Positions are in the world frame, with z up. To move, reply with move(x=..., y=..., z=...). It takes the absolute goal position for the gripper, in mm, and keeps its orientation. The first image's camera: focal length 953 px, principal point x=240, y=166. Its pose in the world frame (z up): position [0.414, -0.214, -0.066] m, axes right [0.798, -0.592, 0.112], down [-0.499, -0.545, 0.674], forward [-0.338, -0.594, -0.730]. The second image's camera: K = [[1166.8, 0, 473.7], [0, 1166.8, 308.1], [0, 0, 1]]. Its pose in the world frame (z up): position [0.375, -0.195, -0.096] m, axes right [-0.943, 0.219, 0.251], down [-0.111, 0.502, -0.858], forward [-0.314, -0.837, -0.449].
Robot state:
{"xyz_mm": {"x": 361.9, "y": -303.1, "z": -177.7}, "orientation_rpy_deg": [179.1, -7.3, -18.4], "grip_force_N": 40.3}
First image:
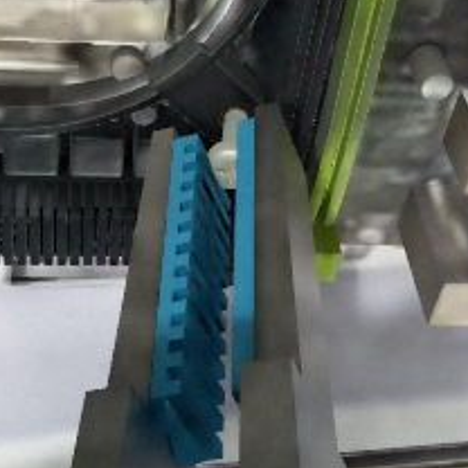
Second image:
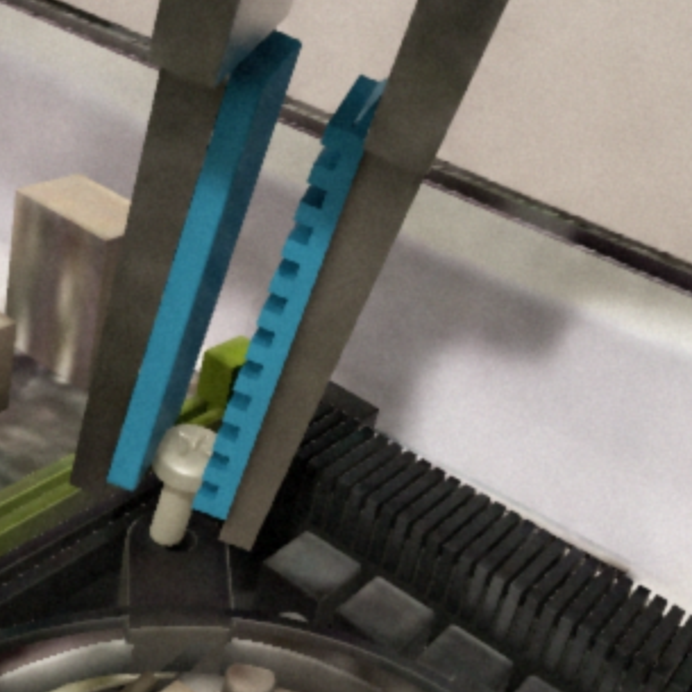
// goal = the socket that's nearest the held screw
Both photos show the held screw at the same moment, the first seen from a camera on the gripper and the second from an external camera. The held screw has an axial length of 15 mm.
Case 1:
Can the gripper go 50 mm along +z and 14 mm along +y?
move(x=361.9, y=-289.1, z=-127.7)
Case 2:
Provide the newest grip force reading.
40.3 N
